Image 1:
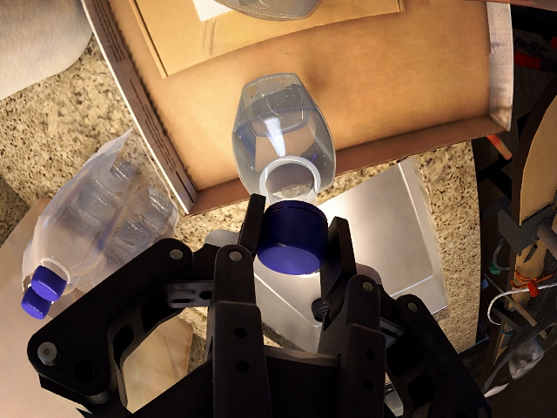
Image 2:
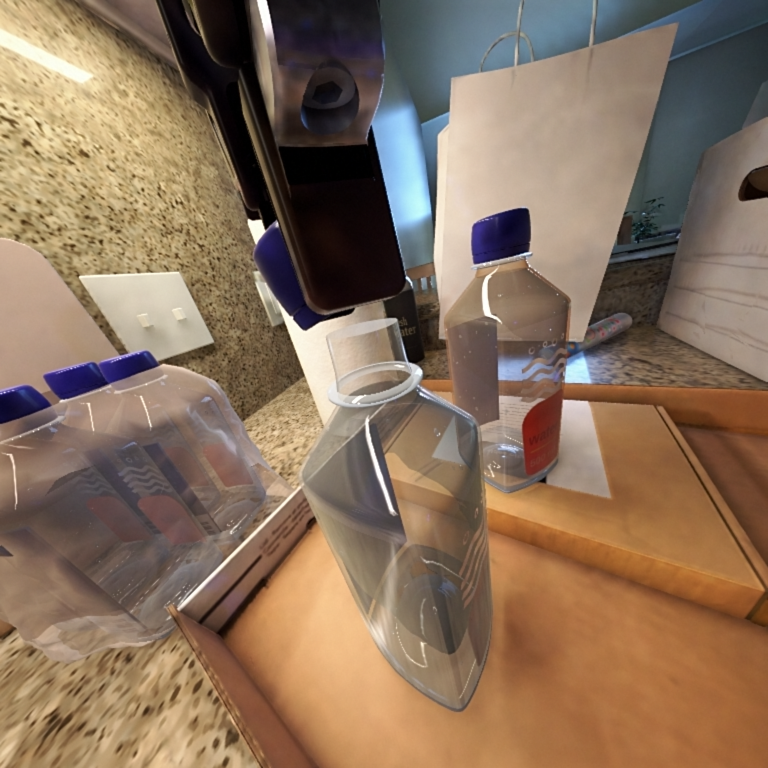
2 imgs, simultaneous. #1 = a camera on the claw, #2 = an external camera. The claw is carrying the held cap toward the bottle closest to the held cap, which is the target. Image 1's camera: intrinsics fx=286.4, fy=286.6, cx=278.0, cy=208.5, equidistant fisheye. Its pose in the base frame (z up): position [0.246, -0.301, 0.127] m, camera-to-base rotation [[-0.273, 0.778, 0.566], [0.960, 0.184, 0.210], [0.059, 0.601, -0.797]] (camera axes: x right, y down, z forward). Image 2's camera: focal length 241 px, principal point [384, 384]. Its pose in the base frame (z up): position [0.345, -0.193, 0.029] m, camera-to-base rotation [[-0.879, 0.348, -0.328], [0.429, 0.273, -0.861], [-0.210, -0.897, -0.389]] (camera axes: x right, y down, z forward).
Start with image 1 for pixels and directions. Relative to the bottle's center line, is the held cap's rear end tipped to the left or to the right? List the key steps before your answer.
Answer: Leading end at [295, 220]
20 mm back along its center line: [290, 257]
If it were straight, that would be at [300, 250]
The difference has a component of 11.7 px to the left
At about 2.39 px/mm, that's 11.7 / 2.39 = 4.9 mm
Its rear end leans asin(4.9 / 20) = 14° that way, so its leading end points to the right
Answer: Left
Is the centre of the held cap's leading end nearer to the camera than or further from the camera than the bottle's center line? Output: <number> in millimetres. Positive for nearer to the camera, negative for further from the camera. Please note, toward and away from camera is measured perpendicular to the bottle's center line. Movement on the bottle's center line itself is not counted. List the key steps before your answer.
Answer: Image 1: leading end at [295, 220], bottle at [293, 204]
Image 2: leading end at [346, 303], bottle at [361, 327]
Let g be the gap along the axis, d the offset away from image 1's camera, and s the offset to the right in image 1
s ≈ -0.4 mm
In image 1 it looks 7.2 mm out along the axis: 0.6 g + 0.8 d = 7.2
In image 2 it looks 7.5 mm out along the axis: 0.99 g - 0.11 d - 0.11 s = 7.5
Solving: g = 7.9 mm, d = 3.1 mm
Answer: -3.1
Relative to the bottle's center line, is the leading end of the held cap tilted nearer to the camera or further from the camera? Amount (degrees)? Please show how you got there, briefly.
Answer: If it were straight, the held cap would be seen about 40° from end-on
It's seen about 54° from end-on
Its rear end leans 54 - 40 = 14° further from the camera, so its leading end points nearer to the camera
Answer: 14 degrees nearer
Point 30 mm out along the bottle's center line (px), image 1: [301, 248]
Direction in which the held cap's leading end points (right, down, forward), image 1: [0.15, -0.78, 0.61]
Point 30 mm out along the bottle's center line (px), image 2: [333, 216]
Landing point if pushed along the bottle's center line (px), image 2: [353, 330]
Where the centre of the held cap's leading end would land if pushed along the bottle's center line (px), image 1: [293, 209]
